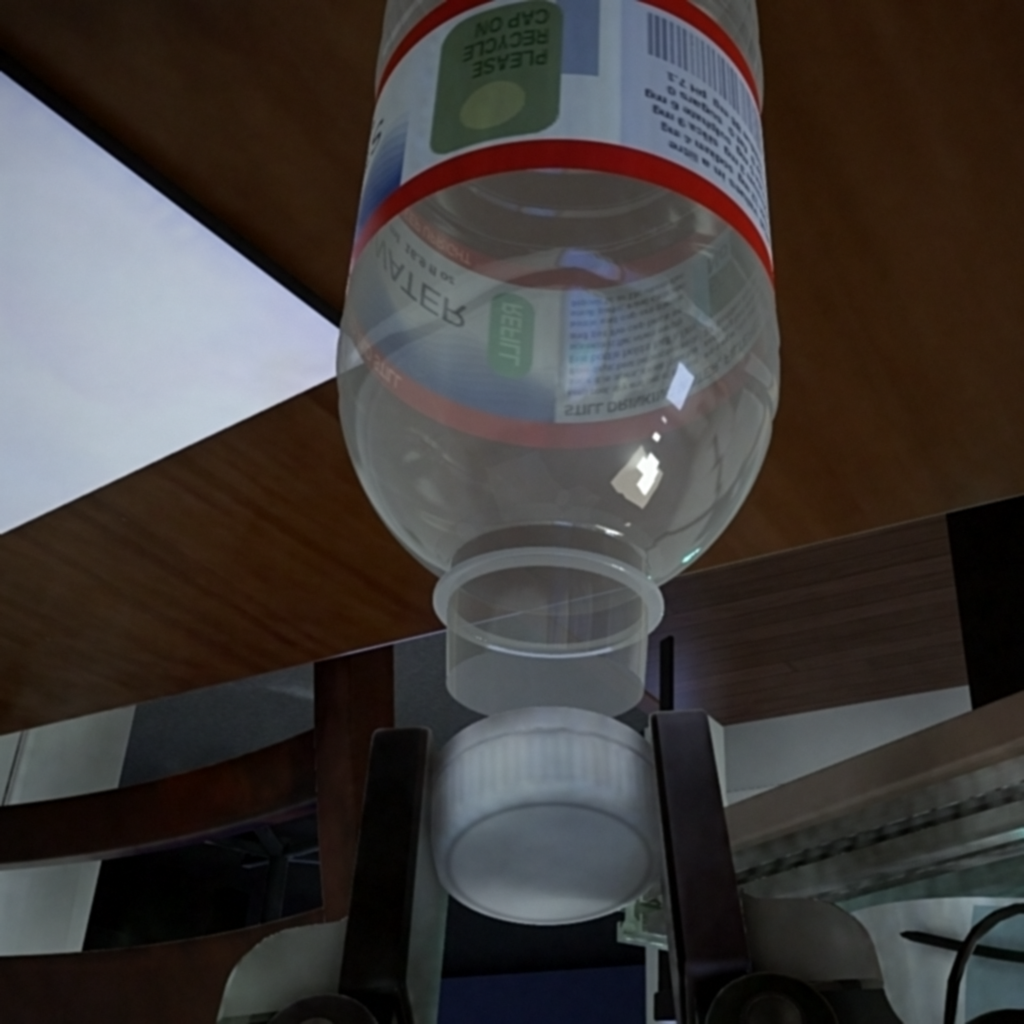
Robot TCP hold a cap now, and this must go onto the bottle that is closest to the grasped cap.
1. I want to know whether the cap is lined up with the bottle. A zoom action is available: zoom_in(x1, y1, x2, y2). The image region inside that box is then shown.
zoom_in(360, 570, 720, 930)
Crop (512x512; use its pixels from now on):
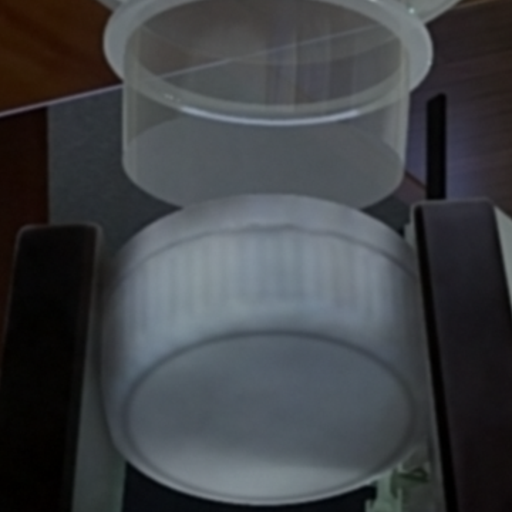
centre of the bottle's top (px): (262, 169)
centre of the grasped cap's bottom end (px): (264, 301)
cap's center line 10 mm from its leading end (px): (268, 401)
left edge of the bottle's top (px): (120, 163)
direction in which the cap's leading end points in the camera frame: [-0.01, -0.65, 0.76]
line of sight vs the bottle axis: 67.3 deg
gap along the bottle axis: 10 mm
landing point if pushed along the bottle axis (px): (268, 190)
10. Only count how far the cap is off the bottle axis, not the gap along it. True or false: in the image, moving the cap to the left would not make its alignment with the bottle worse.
True
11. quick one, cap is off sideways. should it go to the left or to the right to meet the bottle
to the left
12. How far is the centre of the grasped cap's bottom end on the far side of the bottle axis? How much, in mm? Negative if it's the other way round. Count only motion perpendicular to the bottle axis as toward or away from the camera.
5
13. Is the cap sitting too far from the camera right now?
Yes
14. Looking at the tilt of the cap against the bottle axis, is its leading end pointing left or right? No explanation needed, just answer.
left
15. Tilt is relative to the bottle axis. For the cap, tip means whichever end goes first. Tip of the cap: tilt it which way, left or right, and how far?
3.2° to the right
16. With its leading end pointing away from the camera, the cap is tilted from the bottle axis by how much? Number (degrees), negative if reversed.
18.8
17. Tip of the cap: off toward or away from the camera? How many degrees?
Away, 18.8°
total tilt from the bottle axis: 19.0 deg
